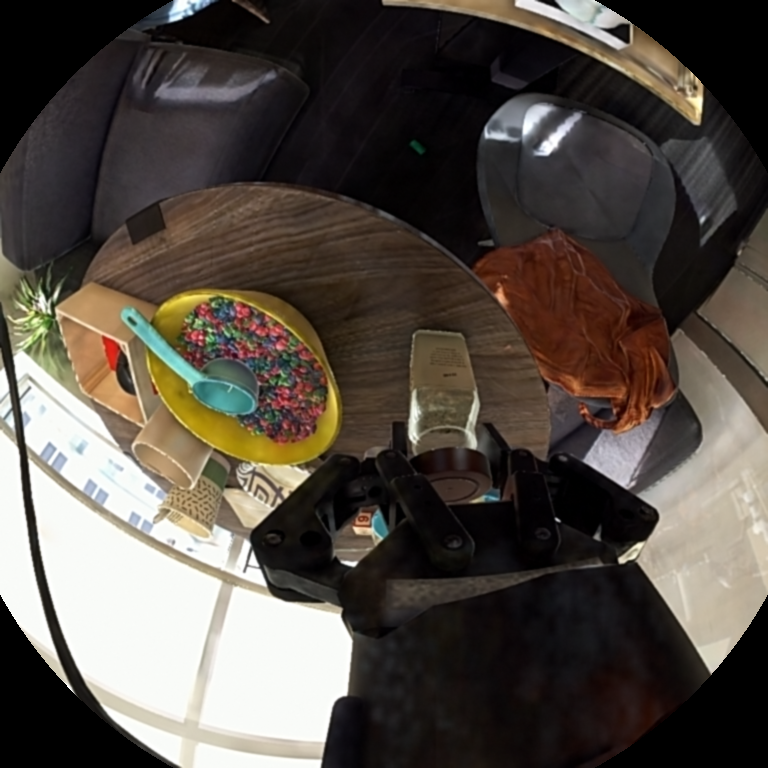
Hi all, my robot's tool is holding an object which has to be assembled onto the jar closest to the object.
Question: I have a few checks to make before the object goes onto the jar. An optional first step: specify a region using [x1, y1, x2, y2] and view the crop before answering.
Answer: [360, 360, 530, 530]
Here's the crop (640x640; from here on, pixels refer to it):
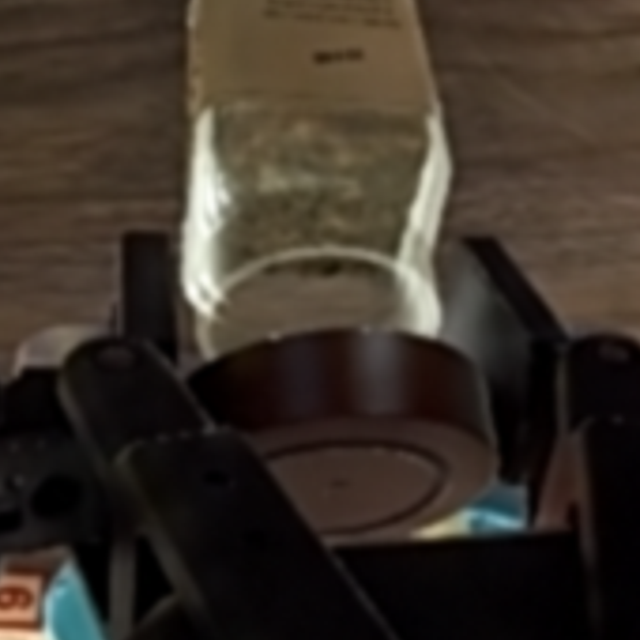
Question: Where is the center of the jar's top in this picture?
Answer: [318, 329]
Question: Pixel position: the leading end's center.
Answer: [325, 411]
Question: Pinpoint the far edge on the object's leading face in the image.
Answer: [328, 478]
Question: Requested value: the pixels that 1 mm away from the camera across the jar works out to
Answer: 3.9
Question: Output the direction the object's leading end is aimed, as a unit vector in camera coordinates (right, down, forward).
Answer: [0.04, -0.71, 0.70]
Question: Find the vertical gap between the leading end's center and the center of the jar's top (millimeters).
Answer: 22.6 mm
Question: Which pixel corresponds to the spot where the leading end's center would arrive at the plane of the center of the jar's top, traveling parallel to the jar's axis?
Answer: [317, 287]
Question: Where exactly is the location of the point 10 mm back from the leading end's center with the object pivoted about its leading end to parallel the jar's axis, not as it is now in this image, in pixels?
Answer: [328, 473]
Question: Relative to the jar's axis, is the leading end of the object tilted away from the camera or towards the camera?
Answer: Towards
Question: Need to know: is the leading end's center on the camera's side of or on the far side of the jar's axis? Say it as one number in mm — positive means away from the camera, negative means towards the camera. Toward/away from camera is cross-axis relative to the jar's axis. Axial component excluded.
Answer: -10.2
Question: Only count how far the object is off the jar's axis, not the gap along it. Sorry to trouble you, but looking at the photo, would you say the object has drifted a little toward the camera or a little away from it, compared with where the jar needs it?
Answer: toward
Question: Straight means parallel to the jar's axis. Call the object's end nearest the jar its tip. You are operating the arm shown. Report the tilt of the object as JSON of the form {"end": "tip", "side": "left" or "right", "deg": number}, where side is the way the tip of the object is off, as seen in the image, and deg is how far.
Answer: {"end": "tip", "side": "left", "deg": 2}
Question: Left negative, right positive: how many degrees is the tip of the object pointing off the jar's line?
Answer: -2°
